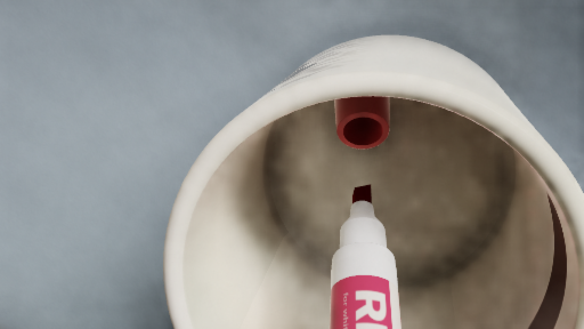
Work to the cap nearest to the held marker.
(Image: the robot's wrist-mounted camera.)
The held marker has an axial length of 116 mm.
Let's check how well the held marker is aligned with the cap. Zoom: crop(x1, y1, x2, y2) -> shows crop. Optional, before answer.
crop(230, 40, 500, 310)
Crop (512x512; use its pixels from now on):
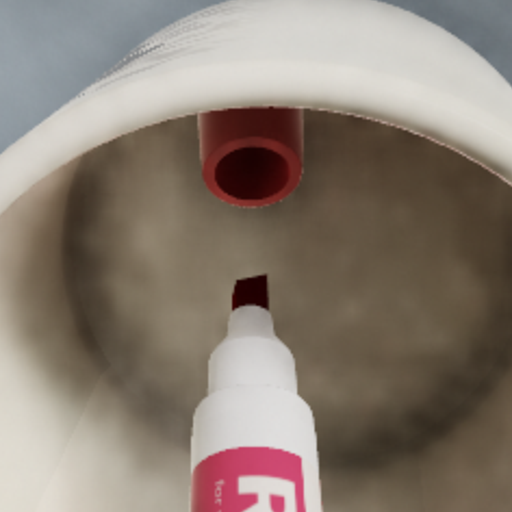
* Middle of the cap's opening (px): [252, 174]
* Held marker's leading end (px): [253, 280]
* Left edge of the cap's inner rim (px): [214, 175]
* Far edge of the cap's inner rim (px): [253, 200]
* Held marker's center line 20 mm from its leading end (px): [256, 390]
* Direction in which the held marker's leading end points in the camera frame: [0.06, -0.72, 0.70]
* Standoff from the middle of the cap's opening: 24.3 mm
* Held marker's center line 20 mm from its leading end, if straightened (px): [257, 393]
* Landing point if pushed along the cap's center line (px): [249, 166]
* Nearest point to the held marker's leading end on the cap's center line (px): [256, 288]
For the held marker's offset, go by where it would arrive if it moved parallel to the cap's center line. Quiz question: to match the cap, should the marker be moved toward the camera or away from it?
Away from it
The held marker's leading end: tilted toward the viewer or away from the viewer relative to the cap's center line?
Away
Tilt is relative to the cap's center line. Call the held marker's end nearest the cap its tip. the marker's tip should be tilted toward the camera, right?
yes
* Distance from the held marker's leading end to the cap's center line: 1.9 mm
